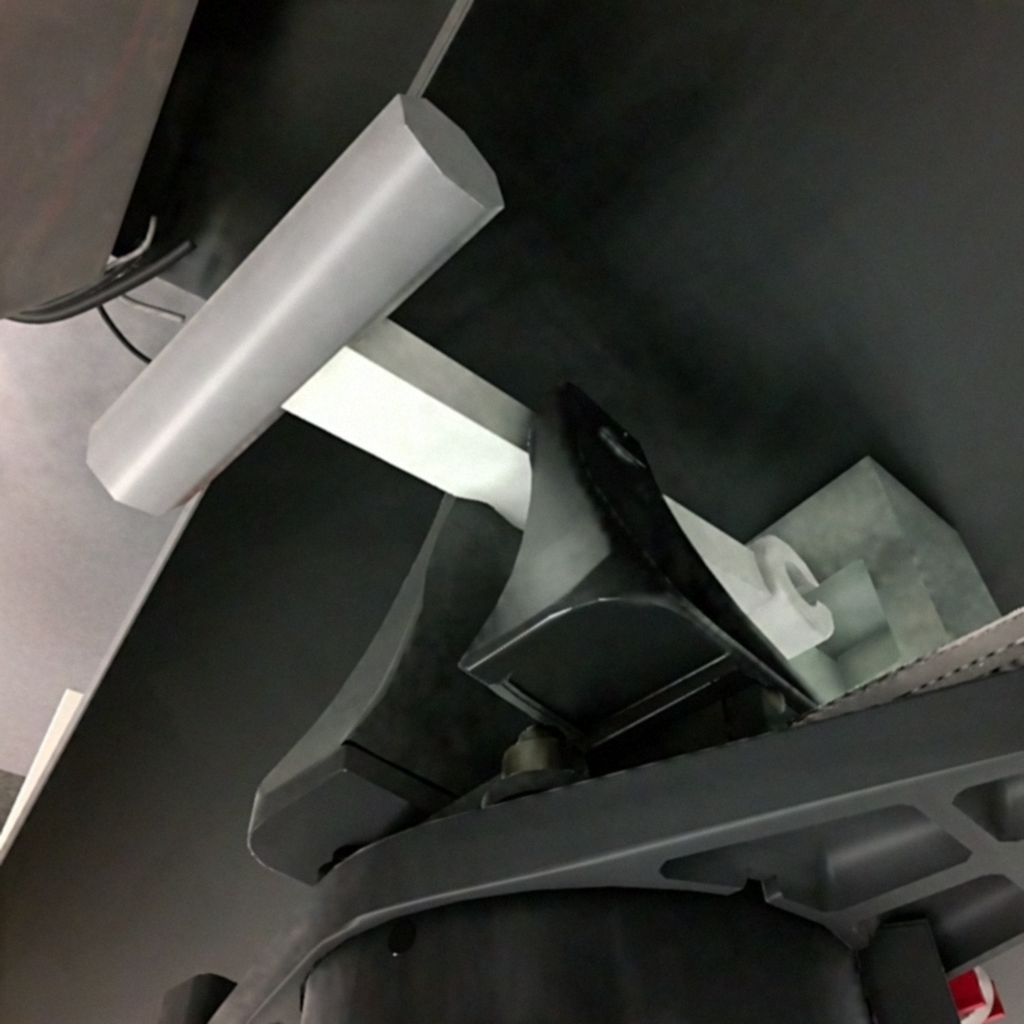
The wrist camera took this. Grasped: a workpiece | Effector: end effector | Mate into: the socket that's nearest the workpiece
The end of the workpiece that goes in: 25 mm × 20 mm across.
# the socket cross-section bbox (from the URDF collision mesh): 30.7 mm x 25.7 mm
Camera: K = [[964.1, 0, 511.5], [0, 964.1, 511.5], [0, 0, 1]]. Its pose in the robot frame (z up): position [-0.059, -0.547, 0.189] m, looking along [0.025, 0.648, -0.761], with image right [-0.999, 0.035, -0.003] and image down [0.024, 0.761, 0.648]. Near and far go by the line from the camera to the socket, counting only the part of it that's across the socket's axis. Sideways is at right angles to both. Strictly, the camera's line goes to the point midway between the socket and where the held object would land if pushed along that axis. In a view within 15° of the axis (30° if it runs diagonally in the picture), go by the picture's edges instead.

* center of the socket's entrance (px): (832, 635)
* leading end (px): (788, 621)
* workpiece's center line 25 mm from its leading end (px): (731, 588)
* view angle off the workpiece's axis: 32°
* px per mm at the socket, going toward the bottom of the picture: 4.5
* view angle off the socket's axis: 46°
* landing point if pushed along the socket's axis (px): (803, 631)
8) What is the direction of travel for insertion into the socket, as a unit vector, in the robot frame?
[-0.74, 0.68, 0.00]
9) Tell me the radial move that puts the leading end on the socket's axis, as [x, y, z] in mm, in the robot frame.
[-4.4, -4.7, 5.5]
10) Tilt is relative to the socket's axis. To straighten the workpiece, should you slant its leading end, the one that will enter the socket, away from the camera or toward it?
toward
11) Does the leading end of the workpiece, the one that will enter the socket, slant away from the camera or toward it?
away
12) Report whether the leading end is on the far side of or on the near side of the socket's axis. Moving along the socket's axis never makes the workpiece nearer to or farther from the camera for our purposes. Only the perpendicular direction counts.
far side
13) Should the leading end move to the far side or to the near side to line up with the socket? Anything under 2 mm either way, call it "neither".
near side
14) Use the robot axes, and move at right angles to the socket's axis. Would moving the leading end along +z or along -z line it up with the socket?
+z
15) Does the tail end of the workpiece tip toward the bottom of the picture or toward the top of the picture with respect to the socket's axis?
down
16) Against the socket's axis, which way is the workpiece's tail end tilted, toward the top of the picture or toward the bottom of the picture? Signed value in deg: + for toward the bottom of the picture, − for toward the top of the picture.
+3
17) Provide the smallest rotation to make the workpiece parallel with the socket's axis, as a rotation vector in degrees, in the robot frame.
[11, 12, 5]
